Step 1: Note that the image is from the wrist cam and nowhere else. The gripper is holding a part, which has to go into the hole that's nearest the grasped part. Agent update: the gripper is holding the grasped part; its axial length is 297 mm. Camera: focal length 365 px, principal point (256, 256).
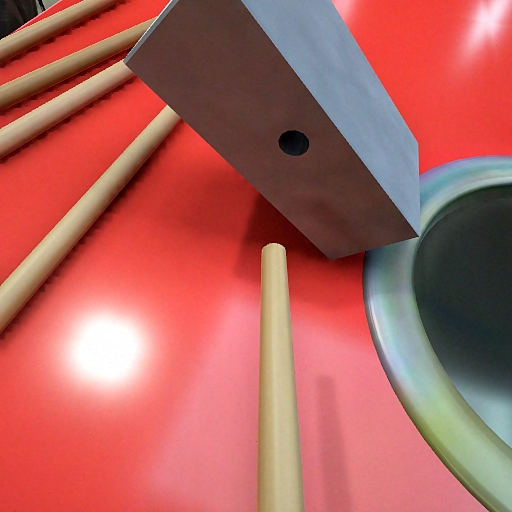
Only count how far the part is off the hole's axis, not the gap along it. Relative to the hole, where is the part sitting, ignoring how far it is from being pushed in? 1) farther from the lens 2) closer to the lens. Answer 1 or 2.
1
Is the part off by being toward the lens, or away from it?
Away from the lens, 3 mm.
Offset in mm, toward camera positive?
-3 mm
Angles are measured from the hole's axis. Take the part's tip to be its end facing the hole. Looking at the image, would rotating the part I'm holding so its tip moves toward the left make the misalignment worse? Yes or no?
Yes
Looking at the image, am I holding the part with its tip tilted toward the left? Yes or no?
Yes
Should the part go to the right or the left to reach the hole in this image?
The left
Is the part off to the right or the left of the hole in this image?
The right
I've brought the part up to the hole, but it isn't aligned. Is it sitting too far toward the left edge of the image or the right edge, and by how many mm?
The right edge, 1 mm
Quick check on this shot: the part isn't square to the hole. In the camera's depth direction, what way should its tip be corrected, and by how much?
Toward the camera, 3°
